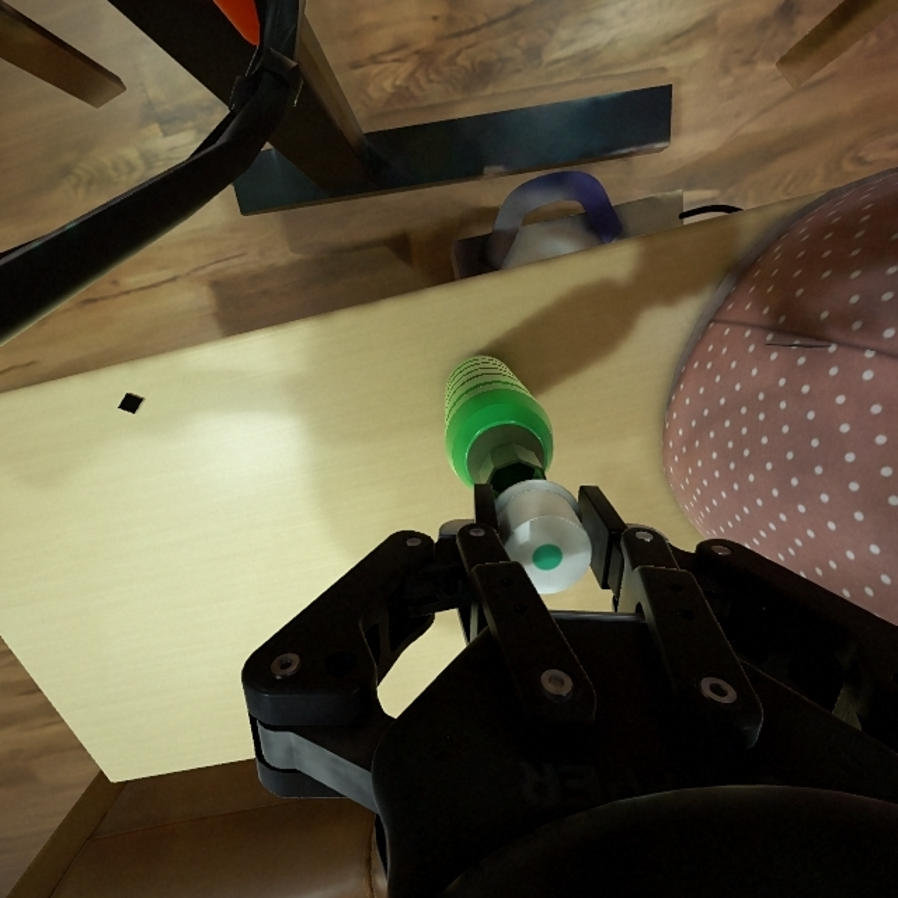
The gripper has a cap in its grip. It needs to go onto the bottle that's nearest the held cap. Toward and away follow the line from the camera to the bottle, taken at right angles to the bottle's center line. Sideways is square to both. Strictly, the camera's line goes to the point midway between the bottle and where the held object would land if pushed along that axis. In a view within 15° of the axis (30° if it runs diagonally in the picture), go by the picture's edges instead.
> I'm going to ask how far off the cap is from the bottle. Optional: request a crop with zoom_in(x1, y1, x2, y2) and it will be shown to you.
zoom_in(440, 380, 630, 570)
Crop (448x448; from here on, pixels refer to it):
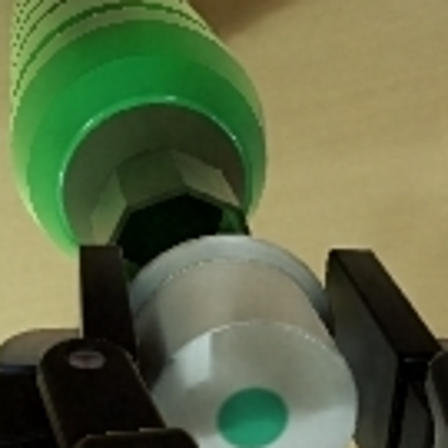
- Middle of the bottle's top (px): [178, 261]
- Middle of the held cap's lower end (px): [220, 335]
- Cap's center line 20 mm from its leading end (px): [248, 405]
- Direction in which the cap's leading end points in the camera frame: [-0.01, -0.33, 0.94]
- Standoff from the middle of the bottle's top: 22 mm
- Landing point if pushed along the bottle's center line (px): [195, 274]
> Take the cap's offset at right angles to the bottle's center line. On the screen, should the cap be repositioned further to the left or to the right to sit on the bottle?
It should be repositioned further to the left.
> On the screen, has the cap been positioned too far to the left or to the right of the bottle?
It has been positioned too far to the right.
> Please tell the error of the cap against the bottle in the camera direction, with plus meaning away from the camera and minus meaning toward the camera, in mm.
+4 mm
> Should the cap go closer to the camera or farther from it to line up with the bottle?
Closer
